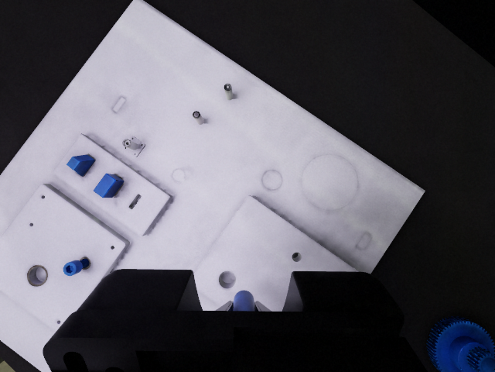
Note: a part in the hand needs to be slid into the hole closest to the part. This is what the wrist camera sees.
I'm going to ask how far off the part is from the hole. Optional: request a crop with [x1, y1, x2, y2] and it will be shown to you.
[210, 220, 310, 320]
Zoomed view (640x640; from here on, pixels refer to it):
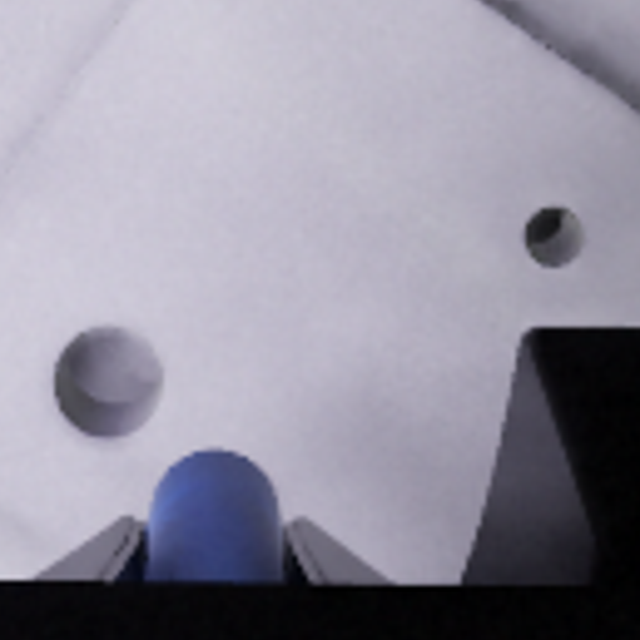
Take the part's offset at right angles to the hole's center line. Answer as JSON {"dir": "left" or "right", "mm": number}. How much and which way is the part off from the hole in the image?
{"dir": "right", "mm": 17}
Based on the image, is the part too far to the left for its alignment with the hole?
No
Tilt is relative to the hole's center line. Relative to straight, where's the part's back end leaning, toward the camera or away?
It's leaning toward the camera.
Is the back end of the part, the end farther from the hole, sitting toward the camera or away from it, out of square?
Toward the camera
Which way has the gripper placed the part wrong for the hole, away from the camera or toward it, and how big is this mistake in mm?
Toward the camera, 4 mm.
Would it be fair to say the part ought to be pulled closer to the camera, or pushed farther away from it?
pushed
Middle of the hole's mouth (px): (108, 382)
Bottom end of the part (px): (214, 517)
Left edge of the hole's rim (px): (54, 374)
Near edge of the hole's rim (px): (117, 327)
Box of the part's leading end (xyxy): [148, 447, 280, 588]
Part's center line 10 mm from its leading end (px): (213, 549)
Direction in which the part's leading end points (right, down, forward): [-0.01, 0.15, 0.99]
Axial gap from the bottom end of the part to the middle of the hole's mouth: 46 mm
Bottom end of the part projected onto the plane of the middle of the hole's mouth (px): (220, 375)
